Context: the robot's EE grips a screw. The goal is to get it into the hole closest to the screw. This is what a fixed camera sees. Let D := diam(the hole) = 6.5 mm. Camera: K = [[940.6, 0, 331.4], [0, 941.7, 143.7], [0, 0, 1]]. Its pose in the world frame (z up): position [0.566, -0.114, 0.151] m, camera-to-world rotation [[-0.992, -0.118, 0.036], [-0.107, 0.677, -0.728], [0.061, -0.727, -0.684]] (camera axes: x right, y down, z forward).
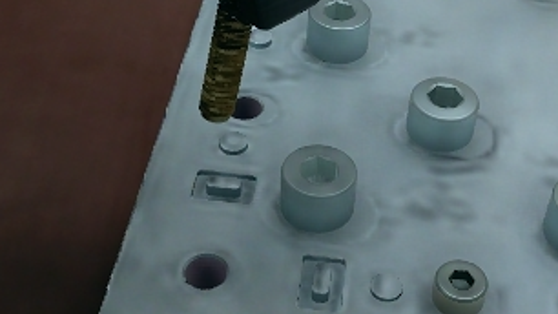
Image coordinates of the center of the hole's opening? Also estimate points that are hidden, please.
(205, 271)
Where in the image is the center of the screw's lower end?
(214, 116)
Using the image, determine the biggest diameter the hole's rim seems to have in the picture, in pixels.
42 px
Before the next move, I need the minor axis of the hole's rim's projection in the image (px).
33 px
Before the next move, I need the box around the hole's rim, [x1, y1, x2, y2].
[184, 255, 226, 288]
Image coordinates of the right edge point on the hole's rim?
(227, 270)
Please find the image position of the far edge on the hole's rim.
(205, 255)
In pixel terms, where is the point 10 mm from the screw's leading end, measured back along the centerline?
(227, 52)
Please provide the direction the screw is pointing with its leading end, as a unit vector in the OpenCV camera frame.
[-0.23, 0.81, 0.53]
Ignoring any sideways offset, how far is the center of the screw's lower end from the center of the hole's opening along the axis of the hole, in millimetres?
29.9 mm
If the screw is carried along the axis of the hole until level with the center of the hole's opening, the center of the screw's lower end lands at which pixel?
(219, 258)
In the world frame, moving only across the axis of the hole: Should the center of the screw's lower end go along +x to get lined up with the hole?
yes
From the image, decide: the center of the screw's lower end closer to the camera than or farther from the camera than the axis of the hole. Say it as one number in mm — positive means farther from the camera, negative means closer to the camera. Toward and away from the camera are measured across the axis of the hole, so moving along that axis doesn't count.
2.5
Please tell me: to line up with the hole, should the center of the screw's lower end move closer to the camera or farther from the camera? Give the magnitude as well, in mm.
closer, 2.5 mm
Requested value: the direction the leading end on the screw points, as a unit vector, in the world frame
[0.15, 0.19, -0.97]
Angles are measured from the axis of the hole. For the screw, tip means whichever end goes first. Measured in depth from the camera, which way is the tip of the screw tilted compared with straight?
Toward the camera
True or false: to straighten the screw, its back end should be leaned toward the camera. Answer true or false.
true
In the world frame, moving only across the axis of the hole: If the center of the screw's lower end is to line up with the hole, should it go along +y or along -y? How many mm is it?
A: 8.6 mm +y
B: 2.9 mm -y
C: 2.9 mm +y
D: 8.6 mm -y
C
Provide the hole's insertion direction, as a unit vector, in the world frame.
[0.00, 0.00, -1.00]
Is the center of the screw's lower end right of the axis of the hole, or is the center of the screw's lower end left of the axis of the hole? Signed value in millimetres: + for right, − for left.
2.2
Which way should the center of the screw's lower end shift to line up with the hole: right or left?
left
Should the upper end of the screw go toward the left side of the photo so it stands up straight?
Yes
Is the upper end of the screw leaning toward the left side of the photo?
No
